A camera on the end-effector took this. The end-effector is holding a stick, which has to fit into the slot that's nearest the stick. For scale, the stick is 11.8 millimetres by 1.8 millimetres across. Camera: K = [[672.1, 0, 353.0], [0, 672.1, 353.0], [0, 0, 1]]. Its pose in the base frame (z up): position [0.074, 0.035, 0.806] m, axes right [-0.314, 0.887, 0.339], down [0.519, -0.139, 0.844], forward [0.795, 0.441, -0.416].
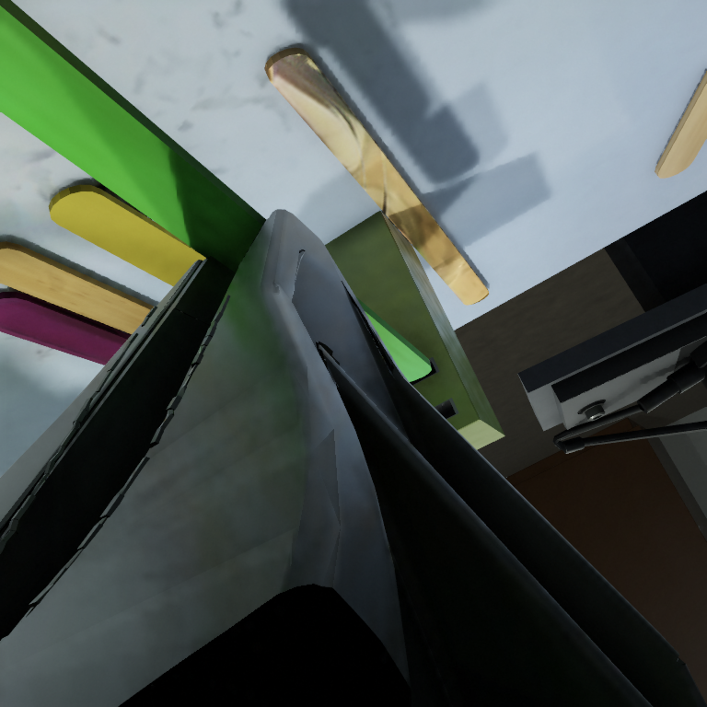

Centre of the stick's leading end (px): [412, 377]
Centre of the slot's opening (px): [408, 379]
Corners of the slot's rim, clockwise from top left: [381, 385], [430, 358], [436, 372], [386, 399]
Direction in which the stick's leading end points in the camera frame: [0.44, 0.32, 0.84]
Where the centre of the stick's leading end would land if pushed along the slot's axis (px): [419, 381]
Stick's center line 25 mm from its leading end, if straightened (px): [368, 348]

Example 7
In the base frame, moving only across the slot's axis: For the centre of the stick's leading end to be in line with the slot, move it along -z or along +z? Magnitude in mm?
2 mm -z

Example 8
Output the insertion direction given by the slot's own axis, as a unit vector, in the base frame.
[0.69, 0.73, 0.00]

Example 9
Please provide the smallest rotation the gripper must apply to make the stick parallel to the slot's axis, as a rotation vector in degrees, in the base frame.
[-3, 3, 0]

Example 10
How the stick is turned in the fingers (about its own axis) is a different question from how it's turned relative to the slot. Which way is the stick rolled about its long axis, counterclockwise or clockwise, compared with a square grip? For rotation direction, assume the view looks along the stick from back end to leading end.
Clockwise

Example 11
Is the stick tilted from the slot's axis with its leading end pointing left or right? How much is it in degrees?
1.1 deg right

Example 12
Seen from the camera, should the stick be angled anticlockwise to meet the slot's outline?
Yes

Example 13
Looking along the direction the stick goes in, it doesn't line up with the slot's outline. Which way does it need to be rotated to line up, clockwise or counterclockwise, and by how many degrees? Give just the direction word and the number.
counterclockwise 9.8

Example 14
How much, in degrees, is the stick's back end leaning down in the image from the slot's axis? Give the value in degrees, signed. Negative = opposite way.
-4.1

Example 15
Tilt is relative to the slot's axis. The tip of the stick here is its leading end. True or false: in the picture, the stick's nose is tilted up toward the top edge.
False

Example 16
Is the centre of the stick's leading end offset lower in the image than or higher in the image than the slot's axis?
Lower

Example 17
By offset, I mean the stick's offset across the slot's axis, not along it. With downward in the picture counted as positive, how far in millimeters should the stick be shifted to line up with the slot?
-1 mm

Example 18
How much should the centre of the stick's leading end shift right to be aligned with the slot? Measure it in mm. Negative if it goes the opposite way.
-3

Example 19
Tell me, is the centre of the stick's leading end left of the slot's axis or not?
No
